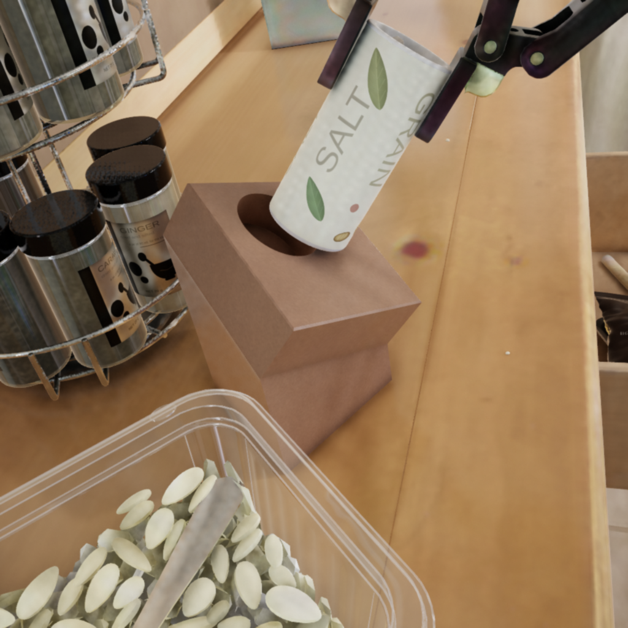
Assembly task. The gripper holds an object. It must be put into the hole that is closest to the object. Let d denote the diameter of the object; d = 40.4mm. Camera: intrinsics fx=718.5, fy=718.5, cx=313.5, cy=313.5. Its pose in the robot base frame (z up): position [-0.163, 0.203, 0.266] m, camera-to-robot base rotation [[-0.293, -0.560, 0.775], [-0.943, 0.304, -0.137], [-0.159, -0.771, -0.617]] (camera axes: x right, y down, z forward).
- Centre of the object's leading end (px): (306, 227)
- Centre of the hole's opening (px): (278, 223)
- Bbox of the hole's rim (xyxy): [237, 193, 318, 255]
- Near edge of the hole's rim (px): (265, 244)
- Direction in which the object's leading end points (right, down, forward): [-0.47, 0.76, 0.45]
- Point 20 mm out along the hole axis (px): (298, 190)
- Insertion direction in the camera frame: [-0.47, 0.66, 0.59]
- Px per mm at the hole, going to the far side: 1.2
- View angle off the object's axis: 68.6°
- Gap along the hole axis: 3.2 mm
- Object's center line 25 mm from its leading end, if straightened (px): (332, 186)

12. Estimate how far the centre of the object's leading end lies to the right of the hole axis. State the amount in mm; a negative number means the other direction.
+11.7

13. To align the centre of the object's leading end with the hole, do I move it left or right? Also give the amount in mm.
11.7 mm left

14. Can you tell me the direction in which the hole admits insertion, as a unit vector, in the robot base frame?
[0.23, 0.56, -0.80]

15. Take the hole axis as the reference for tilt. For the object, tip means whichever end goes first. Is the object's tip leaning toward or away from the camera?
It's leaning toward the camera.

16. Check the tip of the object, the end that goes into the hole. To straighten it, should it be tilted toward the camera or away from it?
Away from it

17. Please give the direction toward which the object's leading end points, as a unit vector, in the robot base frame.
[0.07, 0.61, -0.79]

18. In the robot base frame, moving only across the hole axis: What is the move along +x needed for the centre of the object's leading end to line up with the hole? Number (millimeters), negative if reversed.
+1.0

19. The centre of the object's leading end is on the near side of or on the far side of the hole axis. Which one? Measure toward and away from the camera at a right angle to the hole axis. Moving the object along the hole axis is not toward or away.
Far side
